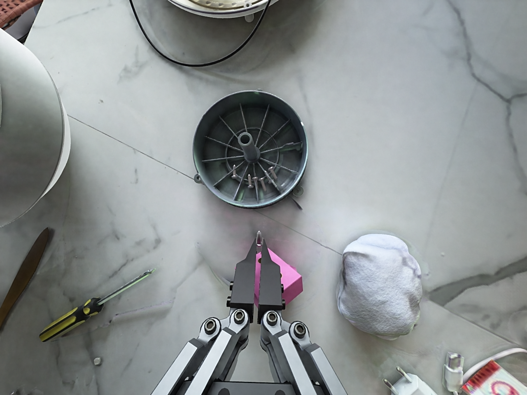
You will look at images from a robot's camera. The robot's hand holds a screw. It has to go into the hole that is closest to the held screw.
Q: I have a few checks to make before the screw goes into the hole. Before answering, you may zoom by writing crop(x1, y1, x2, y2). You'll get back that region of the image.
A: crop(220, 200, 320, 300)
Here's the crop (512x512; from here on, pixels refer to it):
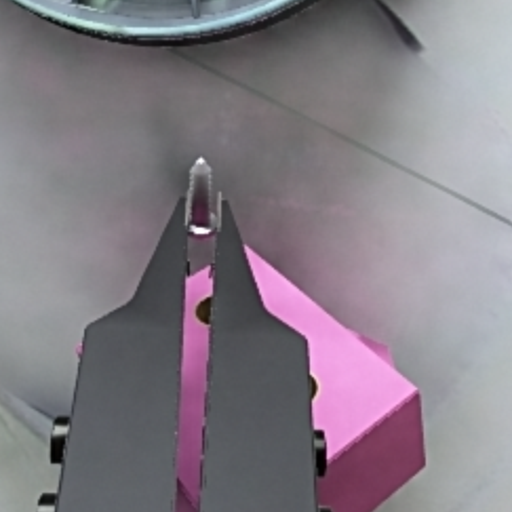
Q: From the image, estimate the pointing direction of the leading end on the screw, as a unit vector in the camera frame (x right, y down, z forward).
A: [-0.01, 0.90, 0.44]
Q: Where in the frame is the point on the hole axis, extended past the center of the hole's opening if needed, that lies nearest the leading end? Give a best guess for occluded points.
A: [202, 245]
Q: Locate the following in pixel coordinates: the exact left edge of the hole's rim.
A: [195, 314]
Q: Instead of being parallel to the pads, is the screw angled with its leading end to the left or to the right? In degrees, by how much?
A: 2.7 degrees right
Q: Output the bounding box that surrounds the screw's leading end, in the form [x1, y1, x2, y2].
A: [183, 220, 218, 244]
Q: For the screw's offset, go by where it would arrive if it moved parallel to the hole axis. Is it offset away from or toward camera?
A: Away
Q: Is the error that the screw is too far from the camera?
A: Yes
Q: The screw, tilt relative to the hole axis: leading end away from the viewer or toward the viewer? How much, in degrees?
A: 3.0 degrees away
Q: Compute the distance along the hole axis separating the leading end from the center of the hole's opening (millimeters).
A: 14.1
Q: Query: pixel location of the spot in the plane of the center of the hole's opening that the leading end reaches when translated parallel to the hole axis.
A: [213, 295]
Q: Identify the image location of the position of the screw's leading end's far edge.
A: [198, 220]
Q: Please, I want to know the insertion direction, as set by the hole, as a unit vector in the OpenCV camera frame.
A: [0.15, 0.90, 0.41]
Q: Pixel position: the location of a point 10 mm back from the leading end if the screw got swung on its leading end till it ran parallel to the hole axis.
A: [191, 184]
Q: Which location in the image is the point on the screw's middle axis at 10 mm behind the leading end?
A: [200, 185]
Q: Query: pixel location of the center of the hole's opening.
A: [215, 309]
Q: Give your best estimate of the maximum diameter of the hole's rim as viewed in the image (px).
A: 40
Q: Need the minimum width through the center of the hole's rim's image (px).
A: 29
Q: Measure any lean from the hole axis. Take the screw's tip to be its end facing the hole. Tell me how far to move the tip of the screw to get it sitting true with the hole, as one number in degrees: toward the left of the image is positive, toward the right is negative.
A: -8.8°
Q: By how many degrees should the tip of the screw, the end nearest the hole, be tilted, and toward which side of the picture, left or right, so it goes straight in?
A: 8.8° to the right
